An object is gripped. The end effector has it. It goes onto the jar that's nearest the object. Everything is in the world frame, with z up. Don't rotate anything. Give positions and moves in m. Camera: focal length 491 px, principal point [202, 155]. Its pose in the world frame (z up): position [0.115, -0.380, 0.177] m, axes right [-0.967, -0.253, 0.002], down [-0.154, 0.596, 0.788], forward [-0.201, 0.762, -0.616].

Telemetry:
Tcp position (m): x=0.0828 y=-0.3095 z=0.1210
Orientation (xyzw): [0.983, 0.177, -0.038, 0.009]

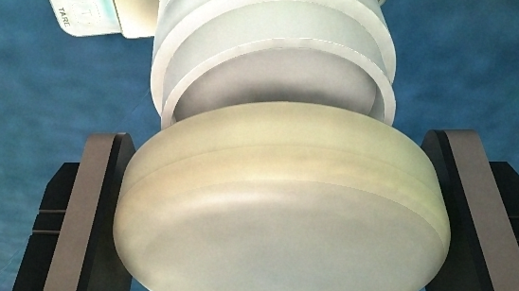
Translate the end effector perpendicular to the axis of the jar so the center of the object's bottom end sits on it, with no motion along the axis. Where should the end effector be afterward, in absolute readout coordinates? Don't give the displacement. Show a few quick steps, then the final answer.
Now at x=0.0828 y=-0.3095 z=0.1210
Move by x=0.0001 y=-0.0051 z=0.0000
x: 0.0828 + 0.0001 = 0.0829
y: -0.3095 - 0.0051 = -0.3146
z: 0.1210 + 0.0000 = 0.1210
So: x=0.0829 y=-0.3146 z=0.1210

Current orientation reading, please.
[0.983, 0.177, -0.038, 0.009]
